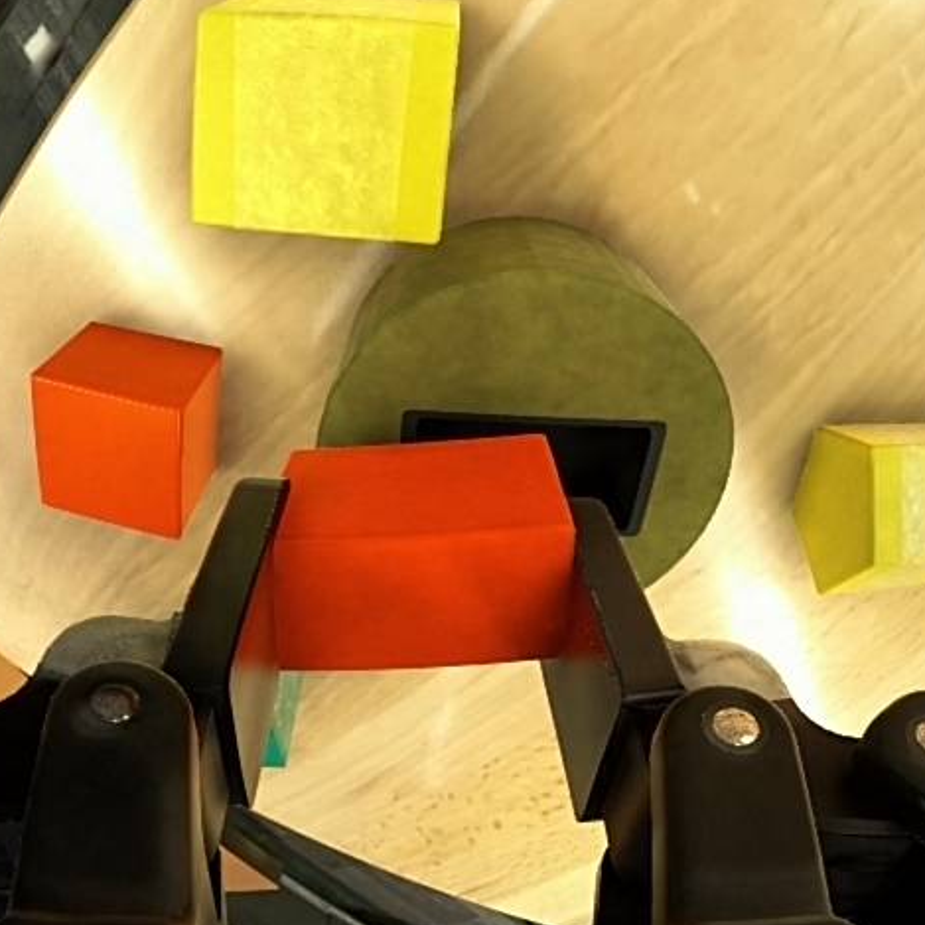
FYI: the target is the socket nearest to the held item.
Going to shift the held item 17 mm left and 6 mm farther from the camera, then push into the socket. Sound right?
No. That move goes the wrong way. Swing the held item's tail end 3° farther from the camera, pivoting on its leading end. Turn it 8° clockwise, as seen from its tail end. Move the held item 17 mm right and 6 mm farther from the camera. Then slide it straight in.

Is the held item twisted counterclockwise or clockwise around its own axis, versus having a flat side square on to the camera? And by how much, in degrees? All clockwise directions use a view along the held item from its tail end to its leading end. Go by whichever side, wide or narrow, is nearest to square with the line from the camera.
counterclockwise, 6°

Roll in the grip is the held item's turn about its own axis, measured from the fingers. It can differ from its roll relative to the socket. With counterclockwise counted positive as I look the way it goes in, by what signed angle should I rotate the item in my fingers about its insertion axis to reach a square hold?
-9°

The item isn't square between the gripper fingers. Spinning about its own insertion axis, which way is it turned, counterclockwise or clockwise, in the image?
counterclockwise
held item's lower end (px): [421, 495]
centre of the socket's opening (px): [530, 478]
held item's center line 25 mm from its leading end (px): [418, 602]
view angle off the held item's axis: 31°
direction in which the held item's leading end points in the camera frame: [0.02, -0.28, 0.96]
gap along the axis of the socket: 12 mm
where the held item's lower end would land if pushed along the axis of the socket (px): [423, 455]
